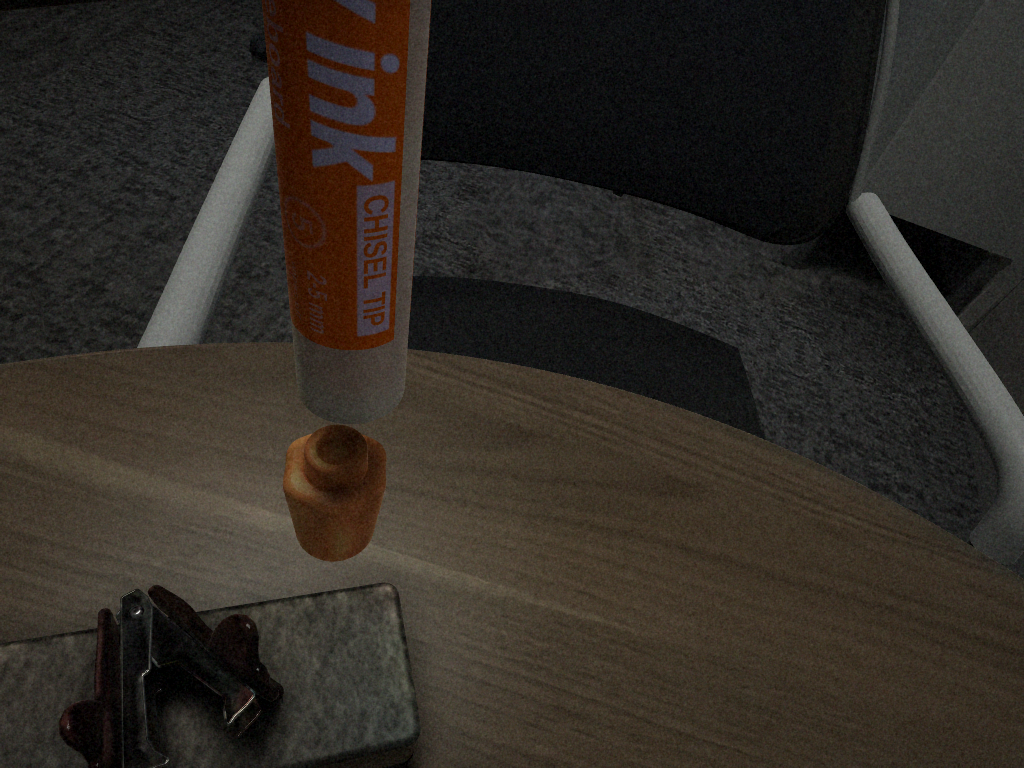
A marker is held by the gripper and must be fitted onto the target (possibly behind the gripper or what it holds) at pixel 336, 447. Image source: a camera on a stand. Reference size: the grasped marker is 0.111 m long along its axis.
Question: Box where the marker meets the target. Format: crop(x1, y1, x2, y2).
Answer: crop(150, 190, 550, 590)
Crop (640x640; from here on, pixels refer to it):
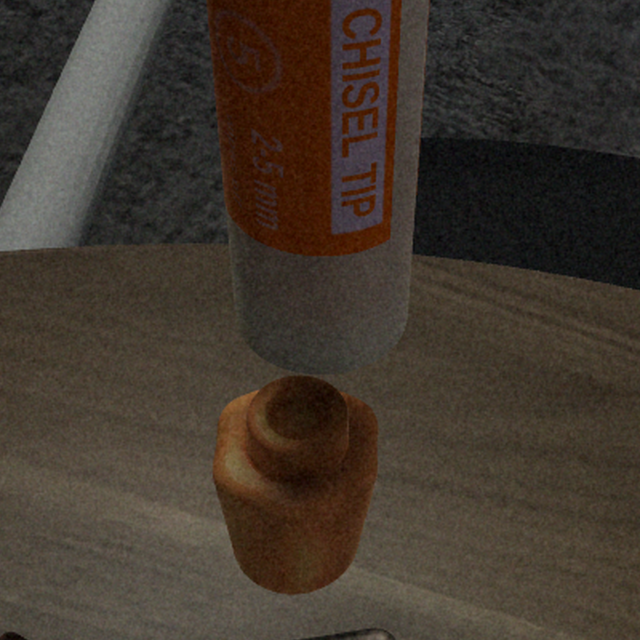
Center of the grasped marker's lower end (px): (323,313)
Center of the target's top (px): (298,412)
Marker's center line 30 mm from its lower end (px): (320,70)
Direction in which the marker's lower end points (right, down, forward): [-0.16, 0.70, 0.70]
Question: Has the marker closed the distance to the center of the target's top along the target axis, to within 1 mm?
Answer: No
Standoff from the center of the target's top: 11.2 mm
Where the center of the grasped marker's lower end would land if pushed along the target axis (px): (320,376)
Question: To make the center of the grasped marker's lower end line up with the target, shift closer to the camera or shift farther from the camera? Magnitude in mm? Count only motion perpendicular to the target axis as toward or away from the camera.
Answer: Closer, 4.9 mm
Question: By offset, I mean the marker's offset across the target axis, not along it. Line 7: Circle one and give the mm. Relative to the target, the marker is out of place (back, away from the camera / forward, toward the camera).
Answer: Back, away from the camera, 4.9 mm
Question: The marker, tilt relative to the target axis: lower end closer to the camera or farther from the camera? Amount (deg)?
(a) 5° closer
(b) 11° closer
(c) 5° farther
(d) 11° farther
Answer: a
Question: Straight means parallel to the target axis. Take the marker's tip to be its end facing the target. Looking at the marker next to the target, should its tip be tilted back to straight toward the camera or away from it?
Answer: Its tip should be tilted back away from the camera.
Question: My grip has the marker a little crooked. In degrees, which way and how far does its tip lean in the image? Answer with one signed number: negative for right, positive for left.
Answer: -2°
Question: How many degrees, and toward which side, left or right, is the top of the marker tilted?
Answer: 2 degrees, left
